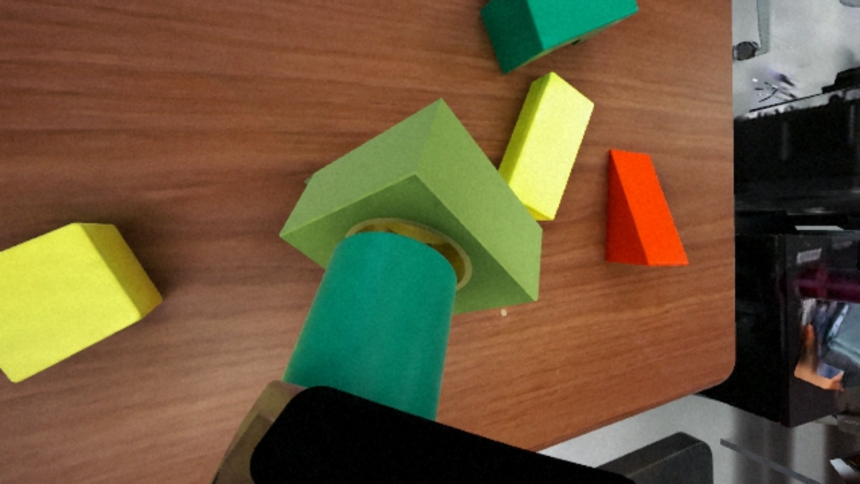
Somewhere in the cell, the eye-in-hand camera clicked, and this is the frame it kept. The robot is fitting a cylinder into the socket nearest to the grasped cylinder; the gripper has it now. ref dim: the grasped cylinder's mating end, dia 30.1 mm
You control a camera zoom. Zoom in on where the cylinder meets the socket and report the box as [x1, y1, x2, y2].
[250, 90, 590, 430]
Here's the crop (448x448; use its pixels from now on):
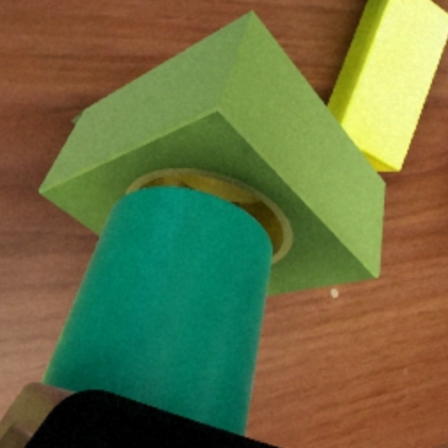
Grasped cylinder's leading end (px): [191, 237]
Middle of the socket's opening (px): [207, 225]
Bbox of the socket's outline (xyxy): [132, 175, 283, 266]
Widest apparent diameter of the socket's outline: 156 px
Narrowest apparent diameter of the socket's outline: 84 px
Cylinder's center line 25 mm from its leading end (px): [151, 374]
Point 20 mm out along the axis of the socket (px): [178, 317]
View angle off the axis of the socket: 58°
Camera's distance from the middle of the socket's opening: 10.4 cm
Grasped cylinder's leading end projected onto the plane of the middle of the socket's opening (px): [202, 203]
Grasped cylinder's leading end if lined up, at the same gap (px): [196, 258]

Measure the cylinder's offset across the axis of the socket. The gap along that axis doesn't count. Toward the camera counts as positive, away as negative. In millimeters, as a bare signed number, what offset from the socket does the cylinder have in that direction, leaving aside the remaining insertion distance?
7.0

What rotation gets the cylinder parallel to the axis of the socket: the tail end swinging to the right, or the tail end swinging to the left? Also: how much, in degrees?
Left, 2°

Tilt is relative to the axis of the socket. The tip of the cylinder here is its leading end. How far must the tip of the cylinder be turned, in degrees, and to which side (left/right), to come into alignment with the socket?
2 degrees, right
